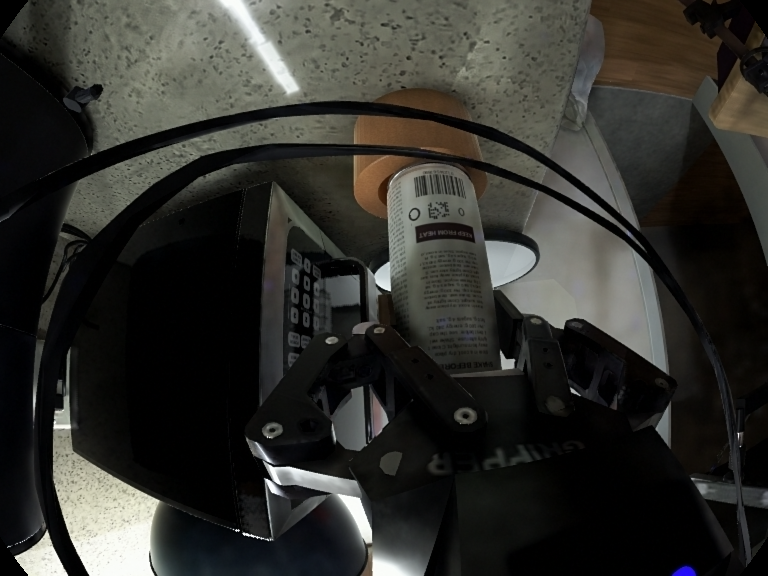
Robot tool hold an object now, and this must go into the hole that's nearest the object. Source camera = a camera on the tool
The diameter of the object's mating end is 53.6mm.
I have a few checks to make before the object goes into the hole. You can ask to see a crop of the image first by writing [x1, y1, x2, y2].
[300, 70, 620, 390]
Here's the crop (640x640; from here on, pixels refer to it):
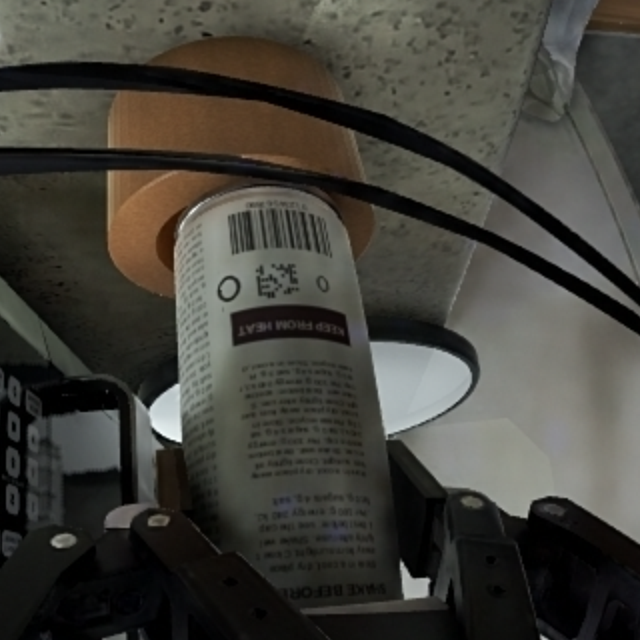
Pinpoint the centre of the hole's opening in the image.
(242, 243)
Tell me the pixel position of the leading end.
(259, 232)
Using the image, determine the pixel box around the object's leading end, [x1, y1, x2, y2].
[175, 175, 342, 278]
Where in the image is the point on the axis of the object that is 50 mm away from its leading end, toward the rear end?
(276, 377)
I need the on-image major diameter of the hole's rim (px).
174 px
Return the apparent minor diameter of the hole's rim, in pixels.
94 px
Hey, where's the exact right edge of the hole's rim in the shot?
(329, 235)
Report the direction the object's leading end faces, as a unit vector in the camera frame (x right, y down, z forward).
[-0.03, -0.94, 0.33]
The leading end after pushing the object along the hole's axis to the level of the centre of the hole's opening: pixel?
(258, 226)
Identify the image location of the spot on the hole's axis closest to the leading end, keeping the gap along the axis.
(243, 249)
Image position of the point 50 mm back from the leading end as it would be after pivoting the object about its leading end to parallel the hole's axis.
(277, 381)
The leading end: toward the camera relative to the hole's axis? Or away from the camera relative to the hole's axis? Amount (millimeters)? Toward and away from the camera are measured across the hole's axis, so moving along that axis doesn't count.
Toward, 9.3 mm
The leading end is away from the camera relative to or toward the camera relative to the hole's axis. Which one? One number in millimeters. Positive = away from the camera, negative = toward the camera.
-9.3
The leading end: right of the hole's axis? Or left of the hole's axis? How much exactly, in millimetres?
Right, 5.7 mm
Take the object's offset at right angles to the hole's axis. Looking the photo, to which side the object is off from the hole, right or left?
Right
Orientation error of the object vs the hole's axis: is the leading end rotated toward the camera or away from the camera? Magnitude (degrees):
Away, 4°
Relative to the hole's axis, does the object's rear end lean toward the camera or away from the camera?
Toward
